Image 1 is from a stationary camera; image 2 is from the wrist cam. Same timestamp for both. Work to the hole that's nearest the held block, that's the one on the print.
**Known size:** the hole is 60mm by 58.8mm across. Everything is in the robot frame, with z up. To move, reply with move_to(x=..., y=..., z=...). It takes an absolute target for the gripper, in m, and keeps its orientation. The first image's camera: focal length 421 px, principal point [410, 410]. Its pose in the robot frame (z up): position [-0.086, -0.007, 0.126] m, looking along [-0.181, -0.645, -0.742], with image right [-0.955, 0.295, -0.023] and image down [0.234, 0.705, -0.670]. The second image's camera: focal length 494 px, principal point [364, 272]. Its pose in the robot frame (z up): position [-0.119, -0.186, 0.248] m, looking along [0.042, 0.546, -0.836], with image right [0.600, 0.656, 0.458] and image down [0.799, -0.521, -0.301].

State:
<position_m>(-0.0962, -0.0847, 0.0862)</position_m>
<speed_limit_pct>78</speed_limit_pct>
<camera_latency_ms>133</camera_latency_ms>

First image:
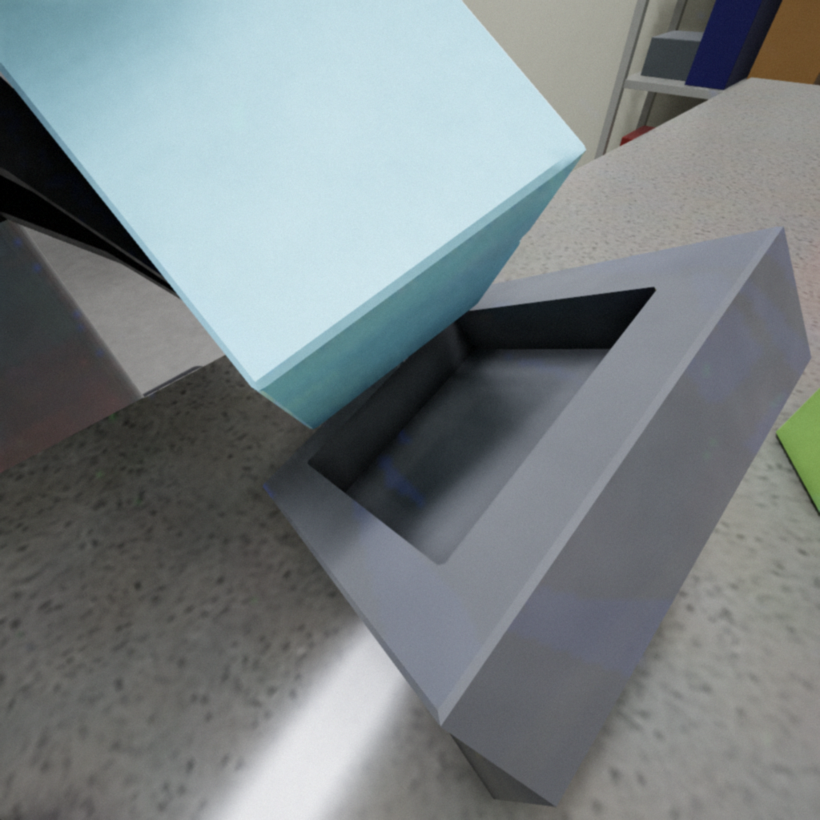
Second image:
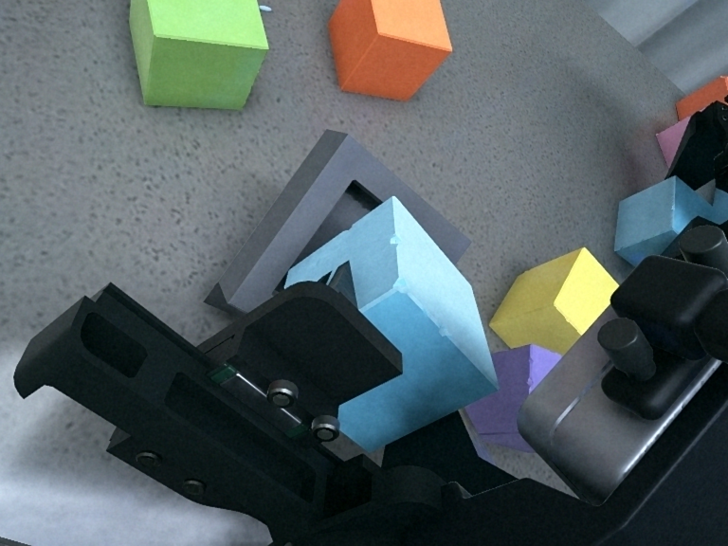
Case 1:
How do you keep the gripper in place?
move_to(x=-0.0962, y=-0.0847, z=0.0862)
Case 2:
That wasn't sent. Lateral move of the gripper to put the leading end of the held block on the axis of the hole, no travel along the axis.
move_to(x=-0.0951, y=-0.0867, z=0.0846)
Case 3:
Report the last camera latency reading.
133 ms
